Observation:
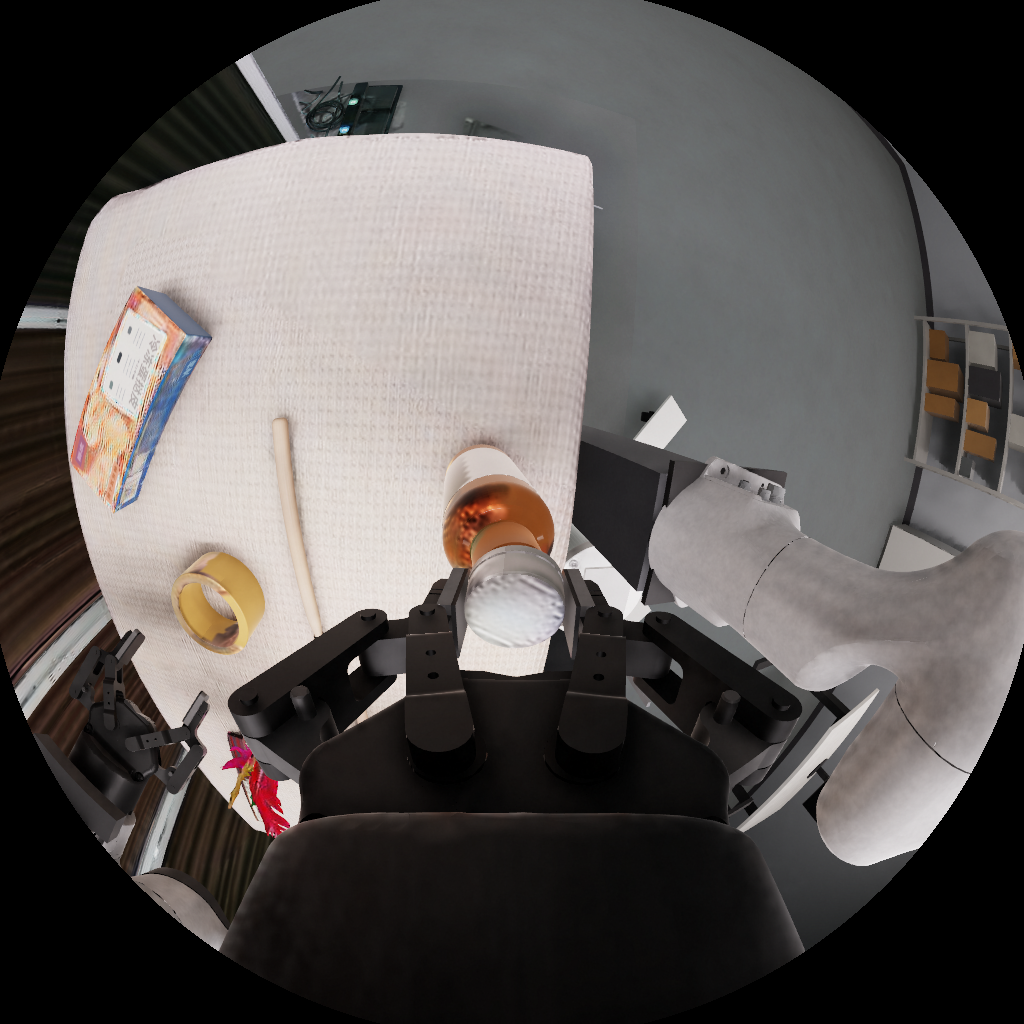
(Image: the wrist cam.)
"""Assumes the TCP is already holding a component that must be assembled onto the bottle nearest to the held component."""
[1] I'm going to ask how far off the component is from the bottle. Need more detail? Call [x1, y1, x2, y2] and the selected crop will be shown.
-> [430, 500, 580, 650]
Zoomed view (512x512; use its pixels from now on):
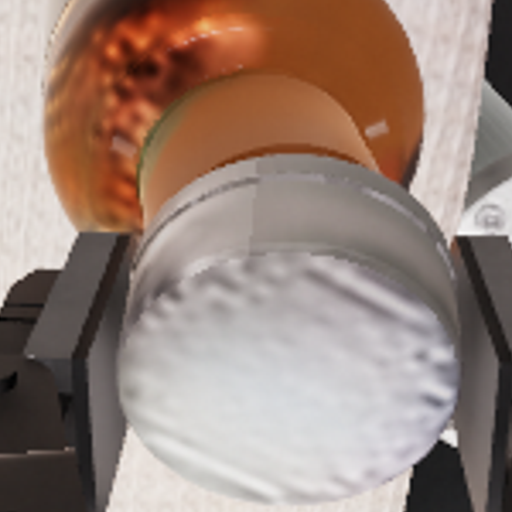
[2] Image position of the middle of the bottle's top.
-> (281, 262)
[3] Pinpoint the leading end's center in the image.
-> (293, 292)
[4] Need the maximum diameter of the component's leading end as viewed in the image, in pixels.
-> 324 px
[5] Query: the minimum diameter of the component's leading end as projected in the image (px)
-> 258 px
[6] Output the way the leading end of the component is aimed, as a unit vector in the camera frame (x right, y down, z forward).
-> [0.01, -0.43, 0.90]
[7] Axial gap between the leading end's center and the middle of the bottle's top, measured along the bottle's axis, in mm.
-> 7.7 mm
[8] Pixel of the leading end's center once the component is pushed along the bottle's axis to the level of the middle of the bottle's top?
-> (281, 262)
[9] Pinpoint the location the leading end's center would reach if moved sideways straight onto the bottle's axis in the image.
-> (293, 292)
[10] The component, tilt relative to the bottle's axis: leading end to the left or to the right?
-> right
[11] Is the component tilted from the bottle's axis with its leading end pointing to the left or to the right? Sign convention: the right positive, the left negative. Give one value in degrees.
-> 13
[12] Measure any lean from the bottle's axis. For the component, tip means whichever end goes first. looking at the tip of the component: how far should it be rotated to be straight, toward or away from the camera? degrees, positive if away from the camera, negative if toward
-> +2°
